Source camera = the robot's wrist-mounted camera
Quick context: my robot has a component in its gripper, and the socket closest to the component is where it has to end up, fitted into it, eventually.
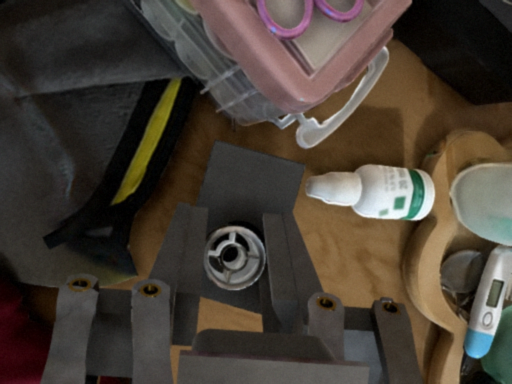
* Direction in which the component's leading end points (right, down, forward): [-0.12, 0.06, 0.99]
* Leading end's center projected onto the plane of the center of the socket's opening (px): [229, 251]
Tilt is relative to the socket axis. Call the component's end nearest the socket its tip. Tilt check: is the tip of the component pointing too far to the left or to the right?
left
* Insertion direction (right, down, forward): [0.06, 0.02, 1.00]
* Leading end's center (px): [228, 252]
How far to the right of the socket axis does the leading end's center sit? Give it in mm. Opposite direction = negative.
-4.1
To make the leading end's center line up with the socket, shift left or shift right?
Right
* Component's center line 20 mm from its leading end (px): [231, 255]
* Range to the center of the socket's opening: 22.7 cm
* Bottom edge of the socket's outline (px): [238, 277]
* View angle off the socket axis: 8°
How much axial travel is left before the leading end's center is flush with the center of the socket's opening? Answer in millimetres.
Unclear from nearly end-on: probably 0 to 10 mm. A look from the side would settle it.
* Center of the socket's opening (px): [238, 248]
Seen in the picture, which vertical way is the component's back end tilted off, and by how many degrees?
Up, 2°
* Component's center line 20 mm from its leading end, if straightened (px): [222, 257]
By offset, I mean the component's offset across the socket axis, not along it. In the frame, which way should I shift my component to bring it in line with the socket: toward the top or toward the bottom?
top
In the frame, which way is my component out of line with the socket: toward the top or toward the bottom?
bottom
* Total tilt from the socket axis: 10°
